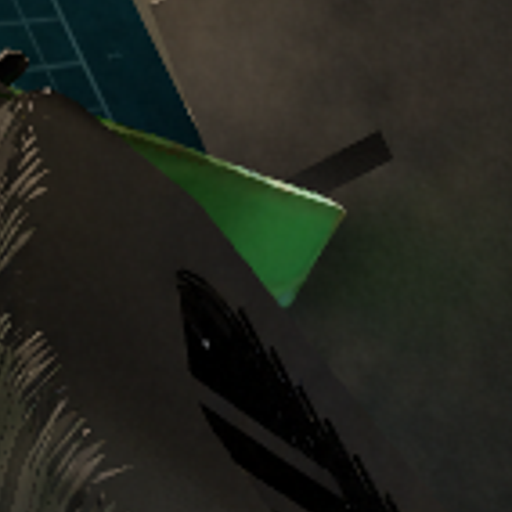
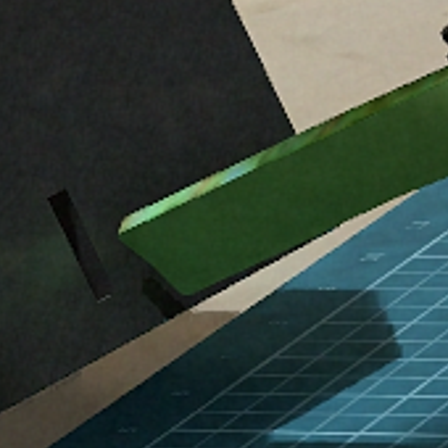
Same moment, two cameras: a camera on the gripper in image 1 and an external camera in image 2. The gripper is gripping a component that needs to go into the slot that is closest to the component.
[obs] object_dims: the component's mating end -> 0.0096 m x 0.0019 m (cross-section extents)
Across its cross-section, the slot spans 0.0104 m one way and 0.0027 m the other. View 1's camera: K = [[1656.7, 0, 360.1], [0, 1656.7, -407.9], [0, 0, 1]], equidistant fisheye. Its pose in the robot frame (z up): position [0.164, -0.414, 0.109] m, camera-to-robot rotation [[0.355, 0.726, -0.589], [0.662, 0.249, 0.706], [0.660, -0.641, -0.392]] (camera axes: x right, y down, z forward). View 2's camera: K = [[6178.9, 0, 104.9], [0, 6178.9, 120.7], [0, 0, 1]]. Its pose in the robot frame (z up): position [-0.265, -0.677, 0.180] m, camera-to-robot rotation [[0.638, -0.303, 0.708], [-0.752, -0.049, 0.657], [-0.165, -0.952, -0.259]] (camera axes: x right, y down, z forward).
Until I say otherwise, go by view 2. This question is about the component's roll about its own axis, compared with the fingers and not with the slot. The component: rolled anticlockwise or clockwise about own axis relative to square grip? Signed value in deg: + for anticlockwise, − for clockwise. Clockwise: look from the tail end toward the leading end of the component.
+24

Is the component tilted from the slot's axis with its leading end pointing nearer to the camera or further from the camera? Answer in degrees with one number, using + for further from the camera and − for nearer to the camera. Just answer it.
+1

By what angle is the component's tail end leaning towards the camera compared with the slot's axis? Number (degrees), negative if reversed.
+1

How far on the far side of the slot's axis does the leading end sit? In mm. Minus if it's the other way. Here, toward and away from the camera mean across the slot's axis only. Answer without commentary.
+5.9

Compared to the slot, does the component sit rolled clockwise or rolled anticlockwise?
anticlockwise

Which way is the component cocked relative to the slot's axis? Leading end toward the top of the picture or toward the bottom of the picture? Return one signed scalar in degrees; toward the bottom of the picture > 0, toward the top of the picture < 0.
+1

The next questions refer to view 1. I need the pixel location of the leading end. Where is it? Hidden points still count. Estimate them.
(310, 254)

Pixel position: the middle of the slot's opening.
(332, 172)

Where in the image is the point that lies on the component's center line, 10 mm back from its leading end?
(258, 241)

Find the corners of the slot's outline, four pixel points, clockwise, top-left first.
(272, 185), (380, 129), (393, 158), (284, 215)

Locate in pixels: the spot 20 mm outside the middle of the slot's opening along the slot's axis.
(224, 137)

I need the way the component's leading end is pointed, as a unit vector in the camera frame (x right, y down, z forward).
[0.35, 0.45, 0.82]

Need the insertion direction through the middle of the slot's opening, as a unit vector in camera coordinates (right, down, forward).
[0.37, 0.43, 0.82]

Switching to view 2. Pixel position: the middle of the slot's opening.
(81, 245)

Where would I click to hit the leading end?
(151, 259)

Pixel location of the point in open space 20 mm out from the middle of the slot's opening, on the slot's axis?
(234, 177)

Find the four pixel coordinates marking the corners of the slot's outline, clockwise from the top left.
(47, 197), (65, 188), (116, 292), (97, 302)

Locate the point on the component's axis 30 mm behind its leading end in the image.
(379, 153)

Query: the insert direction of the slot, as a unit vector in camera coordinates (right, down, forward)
[-0.67, 0.31, 0.68]

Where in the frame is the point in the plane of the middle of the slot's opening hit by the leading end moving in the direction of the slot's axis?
(139, 264)

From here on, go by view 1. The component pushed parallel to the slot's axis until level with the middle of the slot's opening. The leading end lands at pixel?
(317, 255)
